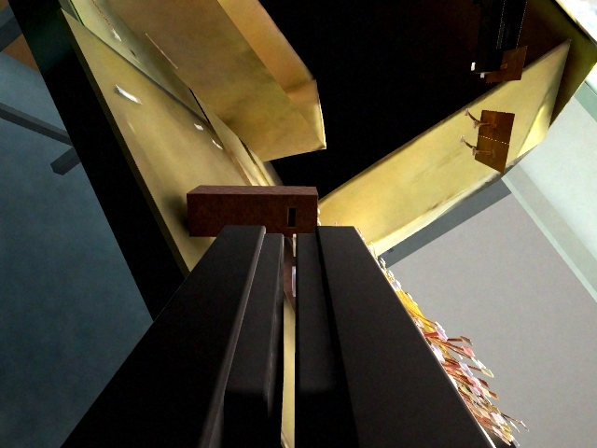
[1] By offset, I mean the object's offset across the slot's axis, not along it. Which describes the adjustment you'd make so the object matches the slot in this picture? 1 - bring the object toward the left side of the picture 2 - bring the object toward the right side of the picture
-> 1
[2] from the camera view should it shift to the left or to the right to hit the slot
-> to the left
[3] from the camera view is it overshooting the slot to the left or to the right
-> to the right
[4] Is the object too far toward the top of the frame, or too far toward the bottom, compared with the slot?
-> Too far toward the top
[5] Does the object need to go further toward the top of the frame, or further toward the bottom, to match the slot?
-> Further toward the bottom
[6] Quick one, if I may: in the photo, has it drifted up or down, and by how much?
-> Up, 1.7 mm
